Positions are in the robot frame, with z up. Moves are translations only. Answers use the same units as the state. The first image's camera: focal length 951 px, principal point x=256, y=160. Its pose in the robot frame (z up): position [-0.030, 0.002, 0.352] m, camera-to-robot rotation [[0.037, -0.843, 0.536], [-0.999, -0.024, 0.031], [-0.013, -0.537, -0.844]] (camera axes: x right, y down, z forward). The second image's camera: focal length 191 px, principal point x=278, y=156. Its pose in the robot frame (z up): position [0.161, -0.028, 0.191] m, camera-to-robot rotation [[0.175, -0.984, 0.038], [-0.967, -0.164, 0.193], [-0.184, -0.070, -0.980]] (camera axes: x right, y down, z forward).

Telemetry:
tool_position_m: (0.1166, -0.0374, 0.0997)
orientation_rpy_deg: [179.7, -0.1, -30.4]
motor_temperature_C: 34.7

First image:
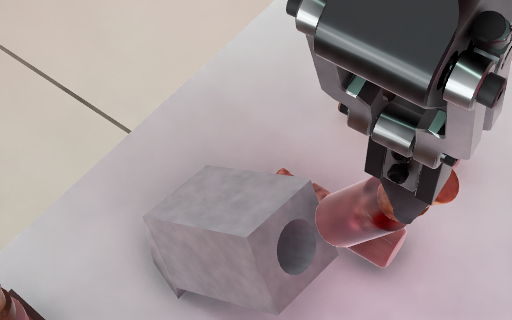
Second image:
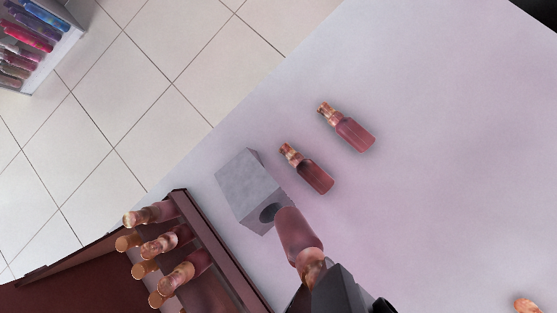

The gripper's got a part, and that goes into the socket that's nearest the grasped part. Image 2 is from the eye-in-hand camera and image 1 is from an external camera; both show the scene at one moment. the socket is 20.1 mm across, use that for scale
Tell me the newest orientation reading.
[179.7, -0.1, -30.4]

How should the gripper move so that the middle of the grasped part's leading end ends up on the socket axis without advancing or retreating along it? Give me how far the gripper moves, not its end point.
(-0.0098, 0.0018, -0.0052)

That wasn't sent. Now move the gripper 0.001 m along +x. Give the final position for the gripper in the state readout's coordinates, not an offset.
(0.1176, -0.0374, 0.0997)
